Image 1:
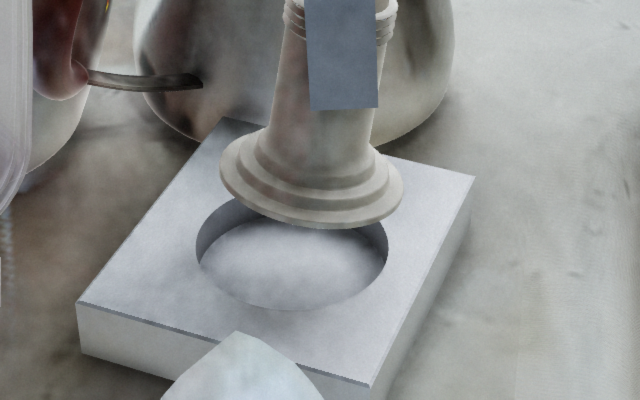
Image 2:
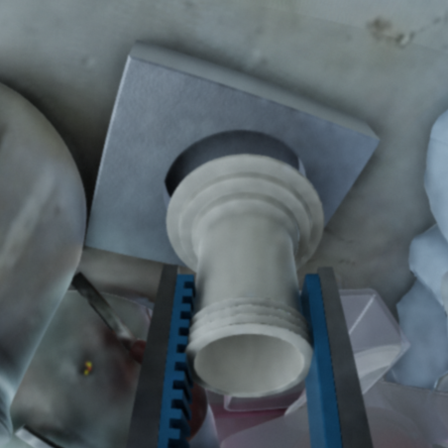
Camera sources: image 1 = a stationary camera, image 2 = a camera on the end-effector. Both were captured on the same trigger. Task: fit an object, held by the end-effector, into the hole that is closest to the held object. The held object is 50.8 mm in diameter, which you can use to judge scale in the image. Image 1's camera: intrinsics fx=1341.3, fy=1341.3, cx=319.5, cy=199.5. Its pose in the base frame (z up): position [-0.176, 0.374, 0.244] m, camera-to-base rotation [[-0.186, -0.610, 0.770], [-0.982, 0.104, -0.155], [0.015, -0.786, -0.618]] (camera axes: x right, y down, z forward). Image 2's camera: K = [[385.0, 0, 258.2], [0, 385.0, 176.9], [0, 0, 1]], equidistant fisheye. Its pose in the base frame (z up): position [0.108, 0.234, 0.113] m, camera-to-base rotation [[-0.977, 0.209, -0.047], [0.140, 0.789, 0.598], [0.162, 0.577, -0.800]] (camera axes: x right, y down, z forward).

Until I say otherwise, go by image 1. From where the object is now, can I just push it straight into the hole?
Not yet. Swing the object's back end 7.8° left and 7.3° to the near side, pivoting on its leading end. Shift the object 5.1 mm left. Then slide it straight in.
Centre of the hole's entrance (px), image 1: (292, 244)
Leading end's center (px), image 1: (311, 179)
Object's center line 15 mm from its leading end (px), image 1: (319, 130)
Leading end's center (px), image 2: (245, 225)
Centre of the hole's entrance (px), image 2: (236, 193)
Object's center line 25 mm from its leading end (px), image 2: (246, 278)
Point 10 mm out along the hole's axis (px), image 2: (239, 210)
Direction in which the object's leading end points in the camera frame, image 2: [-0.04, -0.46, 0.88]
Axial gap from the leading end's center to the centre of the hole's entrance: 23.5 mm
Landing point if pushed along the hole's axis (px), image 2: (236, 182)
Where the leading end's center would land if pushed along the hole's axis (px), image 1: (310, 245)
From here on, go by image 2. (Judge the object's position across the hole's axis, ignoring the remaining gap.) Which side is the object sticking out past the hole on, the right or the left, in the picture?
right
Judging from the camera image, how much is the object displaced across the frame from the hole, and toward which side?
1.1 mm toward the right
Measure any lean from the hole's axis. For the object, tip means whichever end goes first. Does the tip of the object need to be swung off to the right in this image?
No.
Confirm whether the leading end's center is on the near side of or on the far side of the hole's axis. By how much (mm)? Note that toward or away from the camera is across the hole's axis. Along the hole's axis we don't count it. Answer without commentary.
5.0 mm to the near side
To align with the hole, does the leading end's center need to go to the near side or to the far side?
Far side
